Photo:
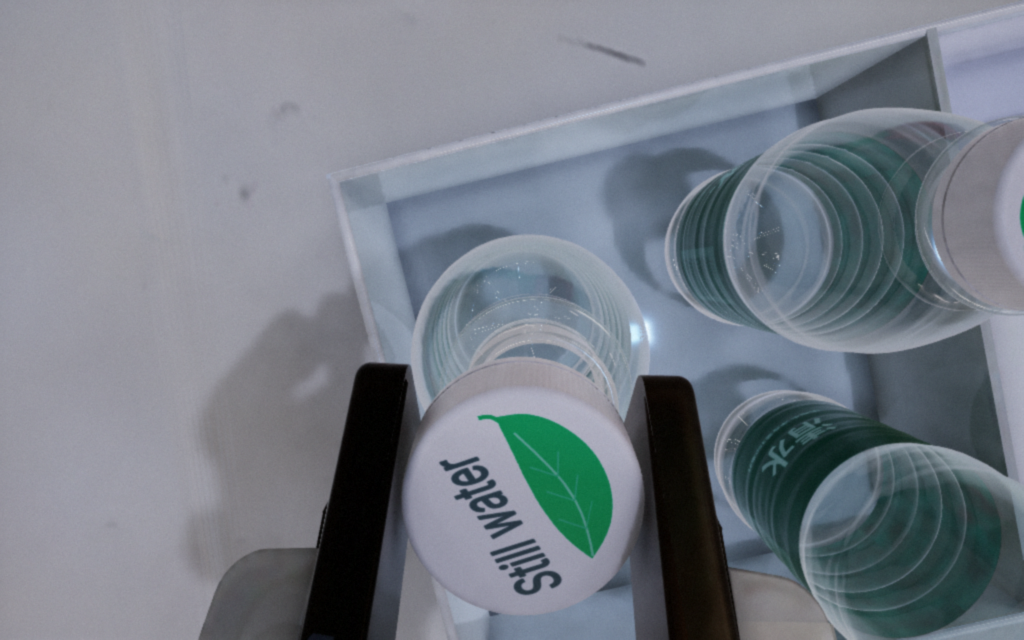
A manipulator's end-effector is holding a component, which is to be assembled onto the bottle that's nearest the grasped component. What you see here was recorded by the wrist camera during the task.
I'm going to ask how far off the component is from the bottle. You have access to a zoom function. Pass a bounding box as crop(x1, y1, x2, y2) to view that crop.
crop(310, 220, 720, 630)
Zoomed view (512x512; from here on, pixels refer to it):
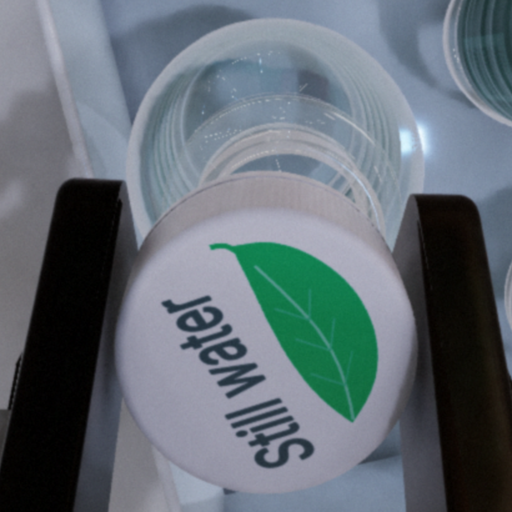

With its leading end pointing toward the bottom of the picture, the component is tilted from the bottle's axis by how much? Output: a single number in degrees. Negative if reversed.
-5

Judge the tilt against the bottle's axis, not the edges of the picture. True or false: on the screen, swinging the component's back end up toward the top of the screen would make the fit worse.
False

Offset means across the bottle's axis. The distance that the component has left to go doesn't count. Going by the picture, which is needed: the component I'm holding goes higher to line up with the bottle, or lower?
higher

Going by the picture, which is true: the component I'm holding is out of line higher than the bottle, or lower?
lower

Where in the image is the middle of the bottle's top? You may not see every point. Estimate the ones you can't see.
(285, 239)

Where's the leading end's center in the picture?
(264, 302)

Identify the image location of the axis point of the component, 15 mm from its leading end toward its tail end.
(266, 356)

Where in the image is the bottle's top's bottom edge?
(285, 339)

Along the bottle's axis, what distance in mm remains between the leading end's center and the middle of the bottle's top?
Unclear when looking along the axis: roughly 0 to 11 mm. A side view would settle it.

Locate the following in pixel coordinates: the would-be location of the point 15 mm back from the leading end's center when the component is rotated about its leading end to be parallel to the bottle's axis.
(265, 345)

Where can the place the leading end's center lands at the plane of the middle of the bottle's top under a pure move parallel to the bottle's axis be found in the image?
(263, 291)

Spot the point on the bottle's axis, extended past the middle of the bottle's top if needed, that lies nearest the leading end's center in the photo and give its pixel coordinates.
(286, 247)
